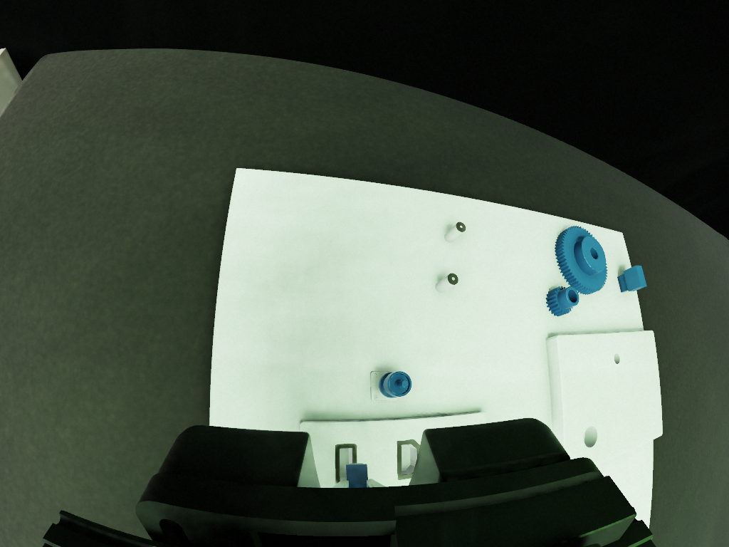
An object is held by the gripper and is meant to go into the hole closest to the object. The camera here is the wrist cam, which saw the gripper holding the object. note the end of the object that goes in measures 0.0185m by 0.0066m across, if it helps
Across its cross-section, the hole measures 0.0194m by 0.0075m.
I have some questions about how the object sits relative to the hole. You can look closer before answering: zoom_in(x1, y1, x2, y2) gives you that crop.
zoom_in(310, 430, 410, 530)
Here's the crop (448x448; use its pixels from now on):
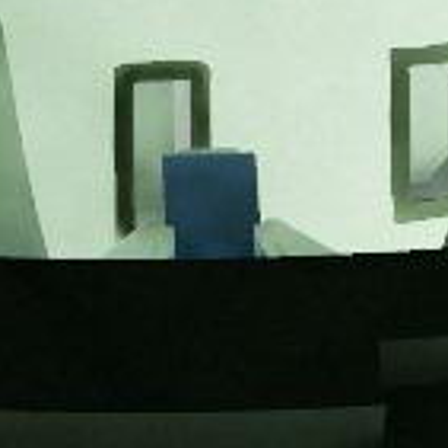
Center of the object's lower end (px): (209, 228)
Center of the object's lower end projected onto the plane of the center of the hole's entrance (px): (163, 186)
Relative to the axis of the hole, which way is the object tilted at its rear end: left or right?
Left
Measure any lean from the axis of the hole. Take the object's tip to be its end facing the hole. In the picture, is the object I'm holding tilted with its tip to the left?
No
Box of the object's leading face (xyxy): [176, 147, 242, 307]
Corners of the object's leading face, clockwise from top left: (176, 149), (237, 147), (242, 305), (182, 307)
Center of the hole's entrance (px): (163, 156)
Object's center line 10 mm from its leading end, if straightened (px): (232, 249)
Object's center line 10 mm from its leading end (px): (211, 250)
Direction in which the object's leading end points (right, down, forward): [-0.04, 0.33, 0.94]
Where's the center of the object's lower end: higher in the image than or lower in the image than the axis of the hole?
Lower
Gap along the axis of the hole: 24.1 mm
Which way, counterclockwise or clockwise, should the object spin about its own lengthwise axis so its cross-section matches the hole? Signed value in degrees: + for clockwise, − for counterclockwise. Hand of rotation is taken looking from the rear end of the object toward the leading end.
+1
